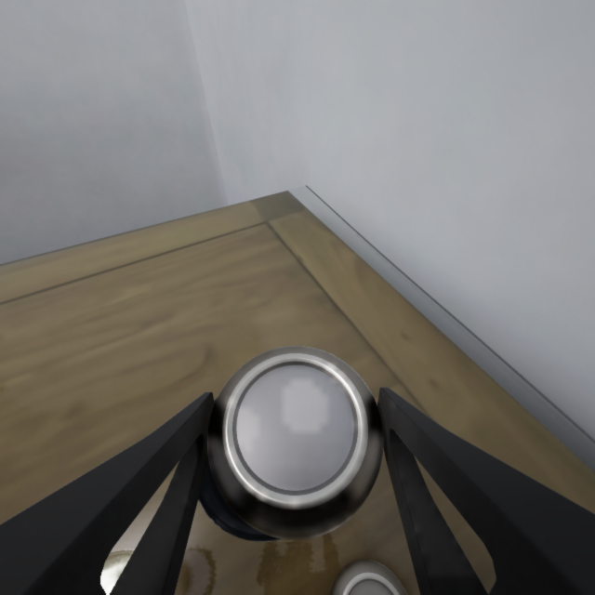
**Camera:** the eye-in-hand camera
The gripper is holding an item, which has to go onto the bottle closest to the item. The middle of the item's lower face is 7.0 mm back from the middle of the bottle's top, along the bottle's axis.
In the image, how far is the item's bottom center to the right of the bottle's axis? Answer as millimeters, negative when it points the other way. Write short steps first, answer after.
Bottom at [295, 428], bottle at [267, 441]
Gap along the axis ≈ 7.0 mm
Pushed straight on, it lands at [295, 433]
Its miss has a component of 29.2 px to the right
Scale that way ≈ 2.55 px/mm
Offset = 29.2 / 2.55 = 11.5 mm
=> +11.5
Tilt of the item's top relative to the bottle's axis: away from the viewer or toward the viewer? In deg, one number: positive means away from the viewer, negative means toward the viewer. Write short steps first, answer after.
If it were straight, the item would be seen about 17° from end-on
It's seen about 13° from end-on
Its top leans 17 - 13 = 4° toward the viewer, so its bottom points away from the viewer
=> -4
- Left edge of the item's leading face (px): [209, 449]
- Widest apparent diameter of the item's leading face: 188 px
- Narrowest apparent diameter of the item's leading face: 171 px
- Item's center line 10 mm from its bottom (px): [295, 421]
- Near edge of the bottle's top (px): [281, 539]
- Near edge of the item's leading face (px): [318, 536]
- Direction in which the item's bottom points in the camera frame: [0.00, 0.62, 0.79]
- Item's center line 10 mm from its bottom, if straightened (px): [295, 419]
